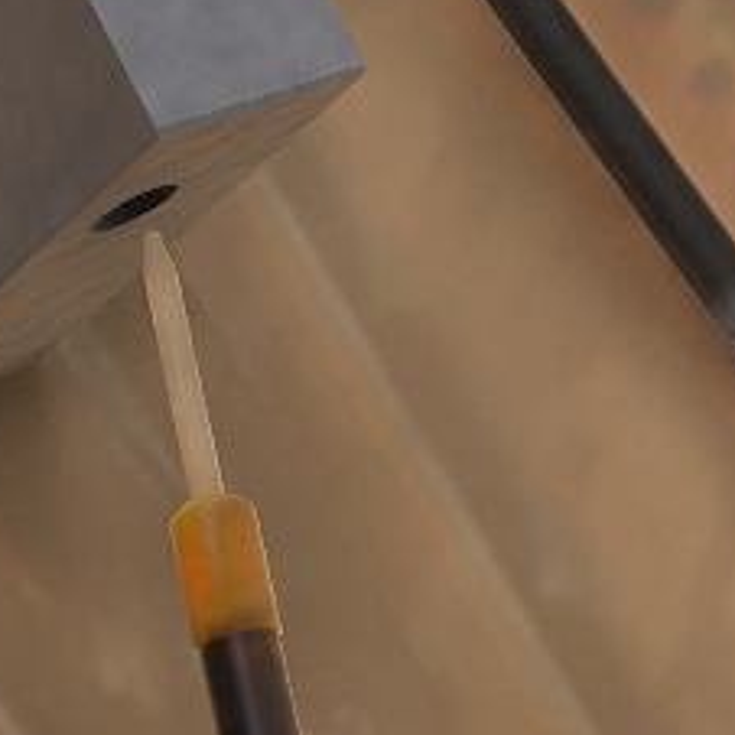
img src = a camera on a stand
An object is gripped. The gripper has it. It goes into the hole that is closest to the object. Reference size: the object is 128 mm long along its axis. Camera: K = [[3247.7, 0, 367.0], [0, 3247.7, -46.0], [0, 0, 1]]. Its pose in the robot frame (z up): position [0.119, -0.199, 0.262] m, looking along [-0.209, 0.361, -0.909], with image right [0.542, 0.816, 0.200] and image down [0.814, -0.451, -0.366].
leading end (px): (151, 232)
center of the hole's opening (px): (135, 208)
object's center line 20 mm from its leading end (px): (208, 499)
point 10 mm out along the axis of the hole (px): (197, 330)
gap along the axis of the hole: 2.2 mm
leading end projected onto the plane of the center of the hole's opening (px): (137, 205)
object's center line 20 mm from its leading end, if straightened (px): (278, 481)
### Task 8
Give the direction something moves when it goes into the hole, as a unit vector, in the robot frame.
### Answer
[-1.00, 0.09, 0.00]
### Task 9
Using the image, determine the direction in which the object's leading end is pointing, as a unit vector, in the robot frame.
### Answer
[-0.93, 0.36, -0.08]
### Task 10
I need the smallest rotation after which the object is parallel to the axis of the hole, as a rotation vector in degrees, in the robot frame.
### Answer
[0, 5, 16]
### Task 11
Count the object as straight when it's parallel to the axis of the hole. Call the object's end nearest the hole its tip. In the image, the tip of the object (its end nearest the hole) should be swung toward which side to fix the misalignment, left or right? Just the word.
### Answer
left
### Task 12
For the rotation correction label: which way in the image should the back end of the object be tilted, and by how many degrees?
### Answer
Right, 14°
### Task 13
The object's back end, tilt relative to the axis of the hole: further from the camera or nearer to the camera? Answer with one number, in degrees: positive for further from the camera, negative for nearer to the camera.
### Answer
-9
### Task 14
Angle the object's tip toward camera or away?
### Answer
toward
